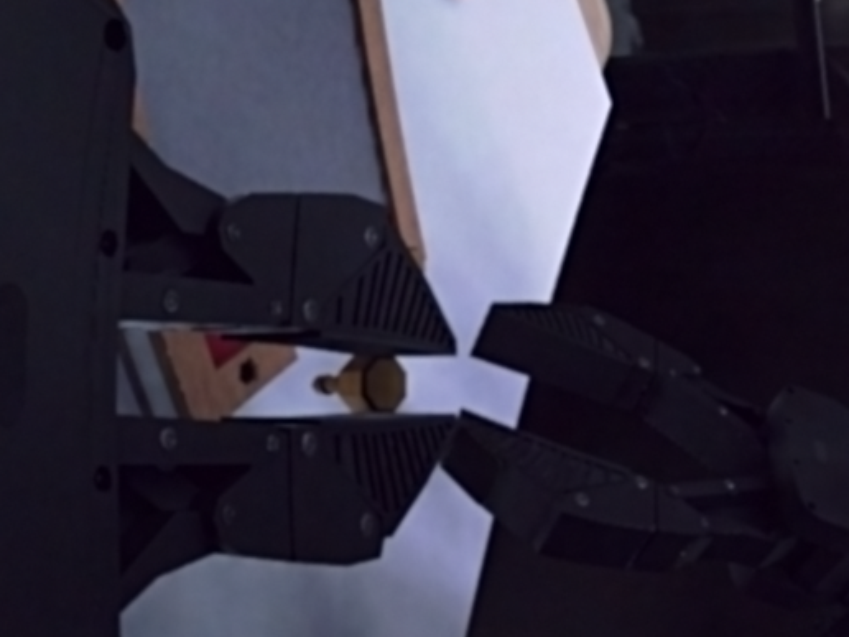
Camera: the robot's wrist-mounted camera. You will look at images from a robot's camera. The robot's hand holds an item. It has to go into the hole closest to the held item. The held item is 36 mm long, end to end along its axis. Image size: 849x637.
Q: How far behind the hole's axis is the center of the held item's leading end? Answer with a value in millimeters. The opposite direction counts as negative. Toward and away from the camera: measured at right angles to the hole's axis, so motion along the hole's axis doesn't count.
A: -2.8

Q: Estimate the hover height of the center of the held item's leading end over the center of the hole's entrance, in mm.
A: 30.0

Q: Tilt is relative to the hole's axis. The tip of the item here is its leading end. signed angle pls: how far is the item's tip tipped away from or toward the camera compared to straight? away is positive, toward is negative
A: +19°

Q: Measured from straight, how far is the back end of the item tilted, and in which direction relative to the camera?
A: 19°, toward the camera

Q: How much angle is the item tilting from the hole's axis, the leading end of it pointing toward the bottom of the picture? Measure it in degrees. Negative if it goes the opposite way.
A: 1

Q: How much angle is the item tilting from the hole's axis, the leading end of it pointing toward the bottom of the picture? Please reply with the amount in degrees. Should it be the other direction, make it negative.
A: 1

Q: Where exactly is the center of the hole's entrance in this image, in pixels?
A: (249, 373)

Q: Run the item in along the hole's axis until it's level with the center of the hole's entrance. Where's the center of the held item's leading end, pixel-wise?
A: (242, 382)

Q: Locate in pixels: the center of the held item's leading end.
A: (314, 385)

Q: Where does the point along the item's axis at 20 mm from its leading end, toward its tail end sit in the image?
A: (351, 384)

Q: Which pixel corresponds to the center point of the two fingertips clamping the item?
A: (407, 384)

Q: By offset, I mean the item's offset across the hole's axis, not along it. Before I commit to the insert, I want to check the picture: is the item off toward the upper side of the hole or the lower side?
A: It's off toward the lower side in the picture.

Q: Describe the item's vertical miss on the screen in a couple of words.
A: Too far down
